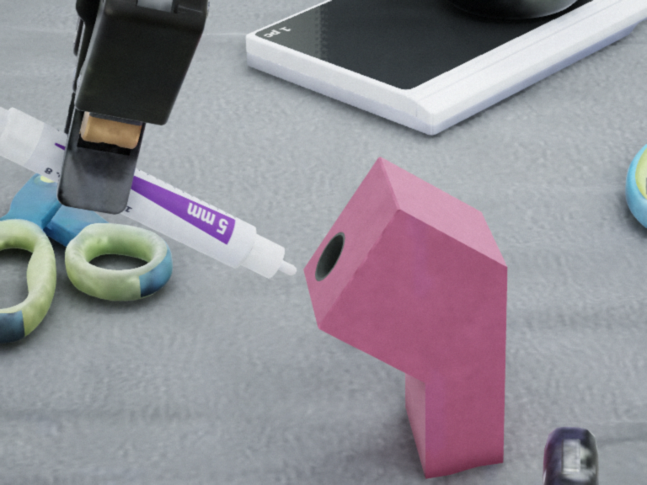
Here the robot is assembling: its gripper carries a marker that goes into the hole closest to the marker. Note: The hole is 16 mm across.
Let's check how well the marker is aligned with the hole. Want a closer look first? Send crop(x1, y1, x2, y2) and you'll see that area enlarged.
crop(130, 110, 420, 400)
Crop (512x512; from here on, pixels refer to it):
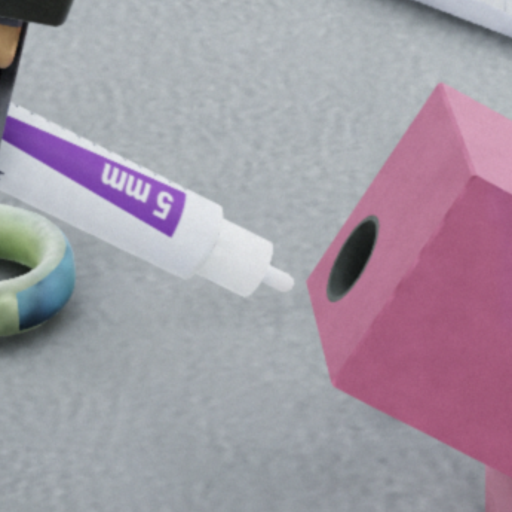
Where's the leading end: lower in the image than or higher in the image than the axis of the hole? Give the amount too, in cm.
Lower, 0.98 cm
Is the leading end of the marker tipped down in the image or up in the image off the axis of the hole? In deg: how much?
Up, 1 degree
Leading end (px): x=292, y=286
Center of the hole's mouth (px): x=352, y=258
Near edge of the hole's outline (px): x=365, y=264
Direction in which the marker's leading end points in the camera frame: [0.84, 0.42, 0.33]
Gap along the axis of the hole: 0.80 cm
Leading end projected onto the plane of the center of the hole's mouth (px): x=328, y=305
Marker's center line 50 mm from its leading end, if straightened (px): x=59, y=166
